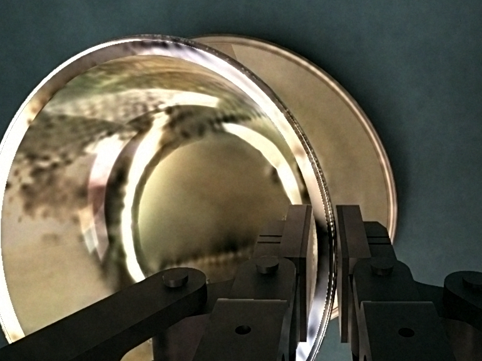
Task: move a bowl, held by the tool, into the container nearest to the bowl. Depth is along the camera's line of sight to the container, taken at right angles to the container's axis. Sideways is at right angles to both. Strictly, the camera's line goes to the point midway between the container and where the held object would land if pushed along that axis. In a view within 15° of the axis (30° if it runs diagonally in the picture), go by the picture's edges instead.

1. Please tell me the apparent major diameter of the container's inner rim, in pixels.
308
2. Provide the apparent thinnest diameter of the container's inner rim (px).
255
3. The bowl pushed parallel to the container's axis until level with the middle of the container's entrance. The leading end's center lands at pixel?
[234, 200]
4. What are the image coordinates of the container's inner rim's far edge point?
[155, 277]
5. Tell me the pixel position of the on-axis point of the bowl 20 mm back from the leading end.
[180, 232]
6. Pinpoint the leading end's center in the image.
[209, 225]
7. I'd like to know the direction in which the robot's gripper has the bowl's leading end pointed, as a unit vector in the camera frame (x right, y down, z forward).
[0.35, 0.00, 0.94]
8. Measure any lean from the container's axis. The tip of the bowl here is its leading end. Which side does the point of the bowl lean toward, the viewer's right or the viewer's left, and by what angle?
The viewer's right, 16°
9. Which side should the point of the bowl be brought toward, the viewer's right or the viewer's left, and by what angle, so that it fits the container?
The viewer's left, 16°
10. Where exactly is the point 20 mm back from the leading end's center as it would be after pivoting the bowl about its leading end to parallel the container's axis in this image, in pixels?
[183, 251]
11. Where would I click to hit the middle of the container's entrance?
[234, 197]
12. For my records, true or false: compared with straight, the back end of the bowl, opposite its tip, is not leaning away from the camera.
True
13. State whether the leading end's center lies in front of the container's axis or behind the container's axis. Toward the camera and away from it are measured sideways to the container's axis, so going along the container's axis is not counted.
Behind
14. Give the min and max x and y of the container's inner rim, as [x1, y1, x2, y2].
[102, 43, 387, 325]
